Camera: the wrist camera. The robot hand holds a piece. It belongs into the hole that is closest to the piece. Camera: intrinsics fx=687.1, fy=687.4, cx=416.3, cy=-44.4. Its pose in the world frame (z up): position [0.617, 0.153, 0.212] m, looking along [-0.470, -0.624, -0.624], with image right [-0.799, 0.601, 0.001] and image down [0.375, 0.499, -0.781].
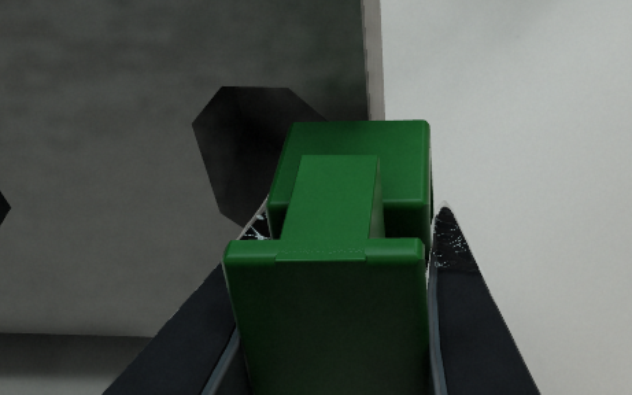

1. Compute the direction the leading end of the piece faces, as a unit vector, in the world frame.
[-0.61, -0.76, -0.23]

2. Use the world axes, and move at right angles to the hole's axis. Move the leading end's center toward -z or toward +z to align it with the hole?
-z

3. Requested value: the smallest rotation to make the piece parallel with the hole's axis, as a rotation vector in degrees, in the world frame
[-10, 8, 0]

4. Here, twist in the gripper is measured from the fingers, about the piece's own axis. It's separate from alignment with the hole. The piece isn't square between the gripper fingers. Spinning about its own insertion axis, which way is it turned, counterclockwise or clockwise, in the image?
counterclockwise

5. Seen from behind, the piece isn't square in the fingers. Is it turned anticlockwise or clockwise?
anticlockwise

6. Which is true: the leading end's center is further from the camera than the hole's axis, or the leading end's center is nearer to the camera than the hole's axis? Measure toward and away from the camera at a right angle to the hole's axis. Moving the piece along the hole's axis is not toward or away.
nearer

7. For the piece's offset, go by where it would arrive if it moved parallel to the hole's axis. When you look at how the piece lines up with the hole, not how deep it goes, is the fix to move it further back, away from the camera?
Yes

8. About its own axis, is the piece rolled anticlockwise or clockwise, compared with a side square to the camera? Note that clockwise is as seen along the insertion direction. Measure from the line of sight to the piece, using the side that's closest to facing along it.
anticlockwise

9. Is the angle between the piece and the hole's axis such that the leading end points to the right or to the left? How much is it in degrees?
2.5° right

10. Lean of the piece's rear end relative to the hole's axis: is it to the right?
no

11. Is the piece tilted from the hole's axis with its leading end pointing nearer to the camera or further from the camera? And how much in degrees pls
13.0° further

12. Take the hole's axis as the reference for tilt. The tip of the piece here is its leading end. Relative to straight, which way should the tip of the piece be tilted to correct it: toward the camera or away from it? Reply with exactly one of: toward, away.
toward
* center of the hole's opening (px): [273, 173]
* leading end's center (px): [366, 184]
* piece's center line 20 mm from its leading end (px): [352, 290]
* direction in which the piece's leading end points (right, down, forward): [0.03, -0.43, 0.90]
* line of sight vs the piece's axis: 44.1°
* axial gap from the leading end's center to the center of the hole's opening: 5.3 mm
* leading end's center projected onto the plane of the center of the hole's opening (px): [368, 156]
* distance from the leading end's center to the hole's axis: 17.8 mm
